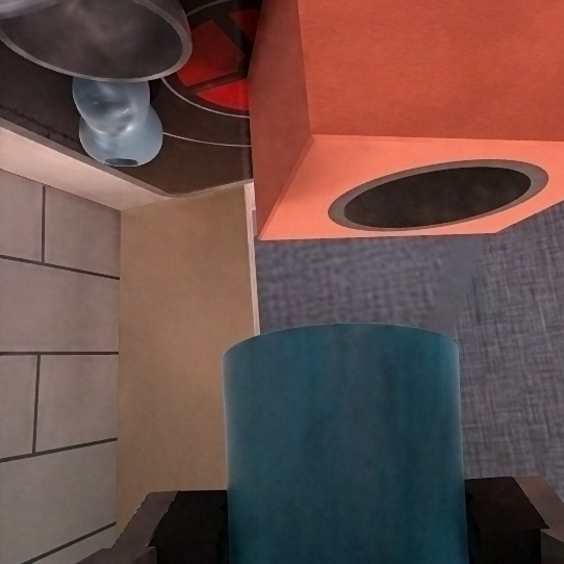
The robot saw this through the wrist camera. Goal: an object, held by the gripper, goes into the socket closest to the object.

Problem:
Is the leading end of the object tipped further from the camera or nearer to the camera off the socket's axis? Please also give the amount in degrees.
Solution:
further, 14°
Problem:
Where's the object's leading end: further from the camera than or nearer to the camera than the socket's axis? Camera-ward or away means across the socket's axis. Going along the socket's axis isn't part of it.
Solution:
nearer
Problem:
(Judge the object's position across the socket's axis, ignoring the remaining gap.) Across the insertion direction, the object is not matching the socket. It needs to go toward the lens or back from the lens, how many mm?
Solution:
Back from the lens, 23 mm.
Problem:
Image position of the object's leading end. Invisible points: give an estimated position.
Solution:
(340, 357)
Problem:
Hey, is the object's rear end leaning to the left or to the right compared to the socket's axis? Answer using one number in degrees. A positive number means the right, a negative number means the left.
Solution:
-2
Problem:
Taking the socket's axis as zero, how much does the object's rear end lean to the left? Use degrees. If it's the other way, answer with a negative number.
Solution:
2
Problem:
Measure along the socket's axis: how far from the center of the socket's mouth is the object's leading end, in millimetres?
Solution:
34 mm
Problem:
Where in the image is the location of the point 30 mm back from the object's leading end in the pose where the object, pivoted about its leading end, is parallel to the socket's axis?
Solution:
(358, 540)
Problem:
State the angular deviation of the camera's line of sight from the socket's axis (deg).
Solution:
74°
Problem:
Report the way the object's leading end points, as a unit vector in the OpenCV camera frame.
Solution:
[-0.04, -0.88, 0.47]
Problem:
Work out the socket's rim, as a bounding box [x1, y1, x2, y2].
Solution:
[343, 166, 530, 227]
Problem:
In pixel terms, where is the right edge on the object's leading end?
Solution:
(457, 348)
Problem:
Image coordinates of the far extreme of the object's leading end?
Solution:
(353, 381)
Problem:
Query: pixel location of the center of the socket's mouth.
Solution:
(434, 202)
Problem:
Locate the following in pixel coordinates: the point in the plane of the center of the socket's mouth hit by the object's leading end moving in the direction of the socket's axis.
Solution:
(322, 185)
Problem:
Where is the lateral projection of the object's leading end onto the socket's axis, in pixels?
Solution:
(457, 346)
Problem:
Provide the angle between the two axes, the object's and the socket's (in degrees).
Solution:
14°
